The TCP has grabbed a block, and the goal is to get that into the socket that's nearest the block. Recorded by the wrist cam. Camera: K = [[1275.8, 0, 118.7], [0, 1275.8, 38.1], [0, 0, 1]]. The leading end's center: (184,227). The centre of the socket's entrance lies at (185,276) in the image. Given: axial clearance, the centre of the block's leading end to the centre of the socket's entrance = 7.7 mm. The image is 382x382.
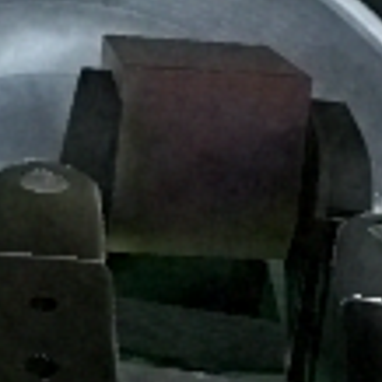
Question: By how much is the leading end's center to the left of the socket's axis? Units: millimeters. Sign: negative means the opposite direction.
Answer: 1
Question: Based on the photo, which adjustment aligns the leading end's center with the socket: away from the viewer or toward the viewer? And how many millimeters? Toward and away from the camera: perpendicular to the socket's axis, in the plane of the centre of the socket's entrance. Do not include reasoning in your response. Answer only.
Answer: away, 2 mm
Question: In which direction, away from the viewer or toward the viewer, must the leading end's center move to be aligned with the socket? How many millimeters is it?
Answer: away, 2 mm
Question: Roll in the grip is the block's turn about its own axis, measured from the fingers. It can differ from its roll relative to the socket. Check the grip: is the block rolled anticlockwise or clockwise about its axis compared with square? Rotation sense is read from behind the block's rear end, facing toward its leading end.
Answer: anticlockwise
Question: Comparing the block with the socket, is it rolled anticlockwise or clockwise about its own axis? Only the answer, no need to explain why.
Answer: anticlockwise
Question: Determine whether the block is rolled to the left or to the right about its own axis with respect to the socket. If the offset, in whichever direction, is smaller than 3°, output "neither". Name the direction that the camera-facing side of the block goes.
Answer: right
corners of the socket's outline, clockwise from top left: (102,236), (267,261), (280,321), (90,292)
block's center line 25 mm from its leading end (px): (201,55)
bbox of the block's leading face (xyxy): [87, 198, 292, 261]
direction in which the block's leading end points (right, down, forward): [-0.09, 0.98, 0.15]
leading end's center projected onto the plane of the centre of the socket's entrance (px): (176,279)
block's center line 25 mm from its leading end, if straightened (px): (210,56)
